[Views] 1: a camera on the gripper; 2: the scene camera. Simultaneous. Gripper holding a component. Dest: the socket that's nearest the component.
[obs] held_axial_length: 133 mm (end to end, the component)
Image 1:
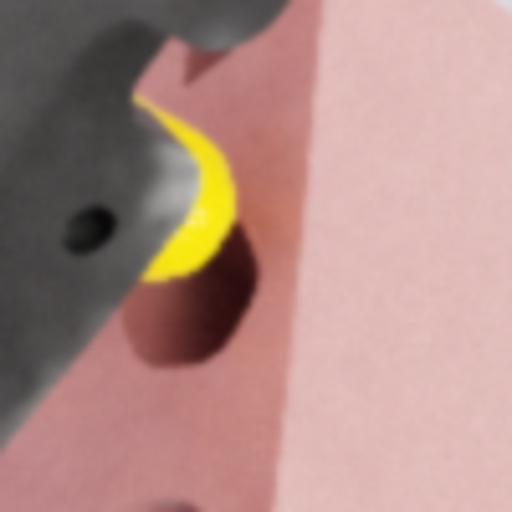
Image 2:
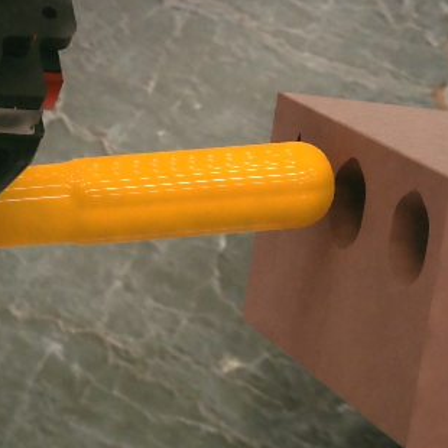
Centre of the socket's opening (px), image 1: [187, 288]
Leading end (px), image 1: [207, 230]
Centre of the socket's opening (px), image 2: [347, 203]
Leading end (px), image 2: [332, 181]
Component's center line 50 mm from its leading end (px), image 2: [80, 202]
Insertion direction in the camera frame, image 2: [0.94, 0.08, 0.34]
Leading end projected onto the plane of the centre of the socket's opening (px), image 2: [339, 182]
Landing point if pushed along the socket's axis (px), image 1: [216, 235]
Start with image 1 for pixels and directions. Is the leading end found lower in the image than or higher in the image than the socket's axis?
Higher
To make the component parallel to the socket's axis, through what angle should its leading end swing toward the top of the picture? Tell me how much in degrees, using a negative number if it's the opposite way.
1
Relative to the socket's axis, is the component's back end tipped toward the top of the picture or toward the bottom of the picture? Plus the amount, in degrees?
Up, 1°
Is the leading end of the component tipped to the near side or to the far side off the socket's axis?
Near side
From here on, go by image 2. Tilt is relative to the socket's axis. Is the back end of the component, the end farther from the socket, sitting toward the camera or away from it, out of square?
Away from it
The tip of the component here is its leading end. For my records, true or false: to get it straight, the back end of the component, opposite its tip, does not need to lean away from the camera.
True
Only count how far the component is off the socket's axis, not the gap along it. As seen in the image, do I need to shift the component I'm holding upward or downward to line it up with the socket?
downward
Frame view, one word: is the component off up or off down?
up
